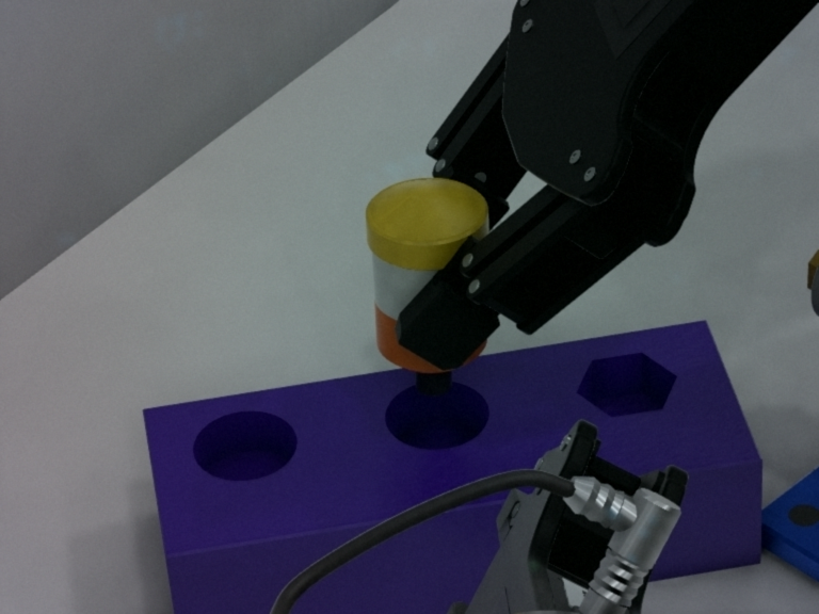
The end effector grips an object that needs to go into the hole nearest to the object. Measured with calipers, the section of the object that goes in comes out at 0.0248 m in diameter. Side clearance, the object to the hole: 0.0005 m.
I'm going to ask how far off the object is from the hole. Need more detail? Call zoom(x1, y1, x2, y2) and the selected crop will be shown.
zoom(280, 120, 710, 550)
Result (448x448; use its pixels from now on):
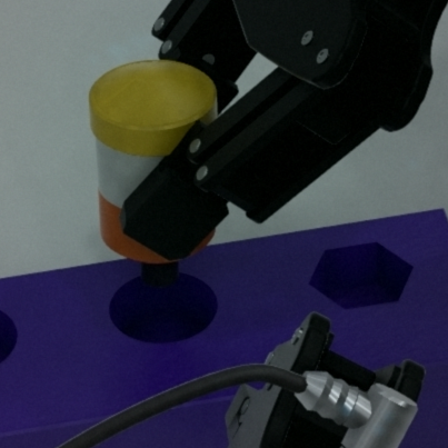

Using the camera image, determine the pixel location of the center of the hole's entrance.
(163, 306)

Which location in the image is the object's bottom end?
(159, 277)

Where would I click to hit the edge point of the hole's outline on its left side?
(109, 310)

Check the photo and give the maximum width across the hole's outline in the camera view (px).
109 px

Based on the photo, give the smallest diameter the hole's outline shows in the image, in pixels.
71 px

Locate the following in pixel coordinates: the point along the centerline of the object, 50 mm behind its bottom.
(152, 100)

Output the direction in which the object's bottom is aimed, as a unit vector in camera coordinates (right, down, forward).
[0.04, 0.82, 0.57]

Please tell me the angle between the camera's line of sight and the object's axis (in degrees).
54°

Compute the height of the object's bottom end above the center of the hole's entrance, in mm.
9.4 mm

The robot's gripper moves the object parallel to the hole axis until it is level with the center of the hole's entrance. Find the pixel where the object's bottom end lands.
(162, 307)

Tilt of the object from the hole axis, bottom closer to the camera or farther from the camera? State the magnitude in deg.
closer, 4°

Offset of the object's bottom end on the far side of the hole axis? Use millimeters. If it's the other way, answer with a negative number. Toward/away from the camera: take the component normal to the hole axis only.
-0.3

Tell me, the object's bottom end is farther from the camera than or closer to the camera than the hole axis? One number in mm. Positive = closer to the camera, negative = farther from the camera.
0.3

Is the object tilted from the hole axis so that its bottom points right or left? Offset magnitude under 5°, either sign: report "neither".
neither

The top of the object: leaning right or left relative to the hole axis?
right
